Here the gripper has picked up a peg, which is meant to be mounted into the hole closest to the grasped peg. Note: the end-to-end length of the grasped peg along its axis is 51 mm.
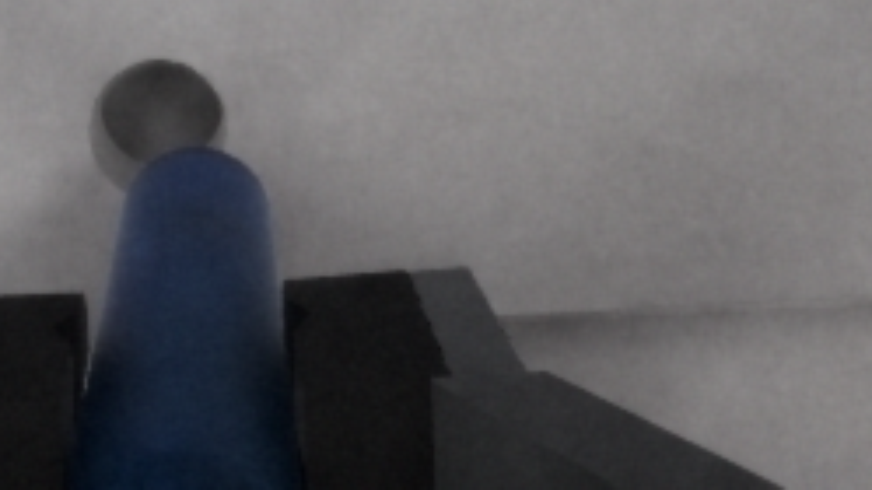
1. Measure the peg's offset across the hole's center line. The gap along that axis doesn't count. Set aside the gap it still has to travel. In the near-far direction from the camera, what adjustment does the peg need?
Move it nearer the camera.
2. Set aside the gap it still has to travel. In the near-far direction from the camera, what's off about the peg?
It's too far from the camera.
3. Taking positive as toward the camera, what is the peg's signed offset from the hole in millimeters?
-3.4 mm
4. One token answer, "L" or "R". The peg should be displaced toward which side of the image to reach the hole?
L
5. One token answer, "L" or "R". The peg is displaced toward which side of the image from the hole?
R
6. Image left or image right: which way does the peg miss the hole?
Image right
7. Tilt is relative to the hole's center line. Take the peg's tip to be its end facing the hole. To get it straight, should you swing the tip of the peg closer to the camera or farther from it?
farther
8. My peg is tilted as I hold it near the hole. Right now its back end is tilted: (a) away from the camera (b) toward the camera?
a
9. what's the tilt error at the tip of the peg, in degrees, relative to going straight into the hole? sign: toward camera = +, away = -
+3.8°
